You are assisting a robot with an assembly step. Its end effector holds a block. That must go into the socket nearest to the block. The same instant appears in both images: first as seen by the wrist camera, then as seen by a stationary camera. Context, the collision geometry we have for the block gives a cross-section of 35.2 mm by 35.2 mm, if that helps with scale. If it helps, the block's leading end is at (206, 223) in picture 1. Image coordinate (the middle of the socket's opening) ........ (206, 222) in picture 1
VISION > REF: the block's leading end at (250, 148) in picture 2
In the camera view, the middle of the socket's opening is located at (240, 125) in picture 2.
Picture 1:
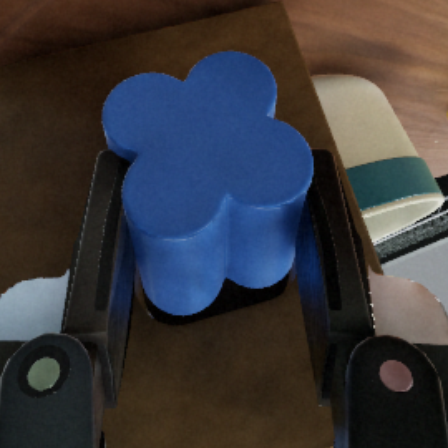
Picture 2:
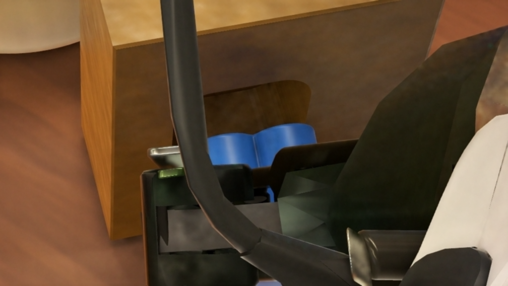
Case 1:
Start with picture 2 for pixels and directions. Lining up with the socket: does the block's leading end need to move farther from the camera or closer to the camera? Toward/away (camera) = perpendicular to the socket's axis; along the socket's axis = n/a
farther
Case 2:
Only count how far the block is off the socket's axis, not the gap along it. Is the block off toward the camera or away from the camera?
toward the camera
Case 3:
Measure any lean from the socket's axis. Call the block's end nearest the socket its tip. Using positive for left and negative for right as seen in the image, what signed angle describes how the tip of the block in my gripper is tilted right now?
-6°
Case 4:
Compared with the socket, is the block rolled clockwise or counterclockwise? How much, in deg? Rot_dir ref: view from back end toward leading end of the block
counterclockwise, 4°
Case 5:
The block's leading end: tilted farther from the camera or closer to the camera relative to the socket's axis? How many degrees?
closer, 11°
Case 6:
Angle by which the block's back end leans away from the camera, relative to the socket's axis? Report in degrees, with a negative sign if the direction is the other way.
11
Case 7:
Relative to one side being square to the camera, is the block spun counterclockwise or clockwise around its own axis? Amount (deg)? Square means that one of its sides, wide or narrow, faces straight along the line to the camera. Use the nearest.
clockwise, 6°
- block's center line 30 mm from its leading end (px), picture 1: (204, 159)
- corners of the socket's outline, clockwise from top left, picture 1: (112, 163), (260, 125), (311, 288), (142, 337)
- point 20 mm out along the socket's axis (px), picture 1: (205, 204)
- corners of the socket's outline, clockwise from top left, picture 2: (175, 99), (315, 74), (300, 148), (169, 173)
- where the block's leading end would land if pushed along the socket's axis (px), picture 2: (242, 121)
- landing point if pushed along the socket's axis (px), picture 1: (207, 231)
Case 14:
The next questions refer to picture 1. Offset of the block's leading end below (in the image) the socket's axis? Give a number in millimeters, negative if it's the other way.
1.9
